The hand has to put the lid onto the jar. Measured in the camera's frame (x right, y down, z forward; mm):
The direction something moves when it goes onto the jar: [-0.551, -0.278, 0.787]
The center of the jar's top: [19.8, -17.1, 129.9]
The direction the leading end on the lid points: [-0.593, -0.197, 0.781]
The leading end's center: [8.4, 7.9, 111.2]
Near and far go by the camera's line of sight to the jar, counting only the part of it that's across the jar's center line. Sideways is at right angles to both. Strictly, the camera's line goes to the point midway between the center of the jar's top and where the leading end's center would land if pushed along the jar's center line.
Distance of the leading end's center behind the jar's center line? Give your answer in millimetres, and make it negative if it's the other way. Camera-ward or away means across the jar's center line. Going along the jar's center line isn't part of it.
-14.1

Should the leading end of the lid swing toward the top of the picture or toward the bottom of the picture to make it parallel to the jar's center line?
Up

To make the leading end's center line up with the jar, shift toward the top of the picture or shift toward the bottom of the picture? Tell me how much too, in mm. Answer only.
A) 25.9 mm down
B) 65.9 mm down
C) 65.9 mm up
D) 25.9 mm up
D

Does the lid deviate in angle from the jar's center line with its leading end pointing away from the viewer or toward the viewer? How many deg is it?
1° toward
